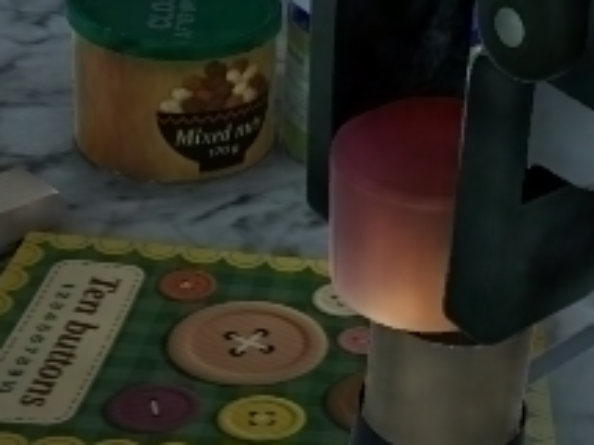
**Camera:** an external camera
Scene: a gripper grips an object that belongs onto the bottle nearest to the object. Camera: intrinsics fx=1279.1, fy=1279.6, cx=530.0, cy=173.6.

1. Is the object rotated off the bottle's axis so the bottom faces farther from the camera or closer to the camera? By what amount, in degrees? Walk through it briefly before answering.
Bottom at [428, 270]
10 mm back along its center line: [432, 206]
If it were straight, that would be at [436, 202]
The difference has a component of 3.7 px closer to the camera
At about 3.99 px/mm, that's 3.7 / 3.99 = 0.9 mm
Its top leans asin(0.9 / 10) = 5° that way, so its bottom points farther from the camera
So: farther, 5 deg

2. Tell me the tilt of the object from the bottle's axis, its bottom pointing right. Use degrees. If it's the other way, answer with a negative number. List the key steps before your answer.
Bottom at [428, 270]
10 mm back along its center line: [432, 206]
If it were straight, that would be at [436, 202]
The difference has a component of 3.7 px left
At about 8.07 px/mm, that's 3.7 / 8.07 = 0.5 mm
Its top leans asin(0.5 / 10) = 3° that way, so its bottom points right
So: 3

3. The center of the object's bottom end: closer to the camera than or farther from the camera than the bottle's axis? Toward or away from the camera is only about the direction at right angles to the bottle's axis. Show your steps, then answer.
Bottom at [428, 270], bottle at [456, 297]
Gap along the axis ≈ 2.8 mm
Pushed straight on, it lands at [426, 288]
Its miss has a component of 5.3 px farther from the camera
Scale that way ≈ 4.3 px/mm
Offset = 5.3 / 4.3 = 1.2 mm
So: farther

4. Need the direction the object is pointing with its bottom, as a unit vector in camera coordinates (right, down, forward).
[-0.09, 0.83, 0.55]
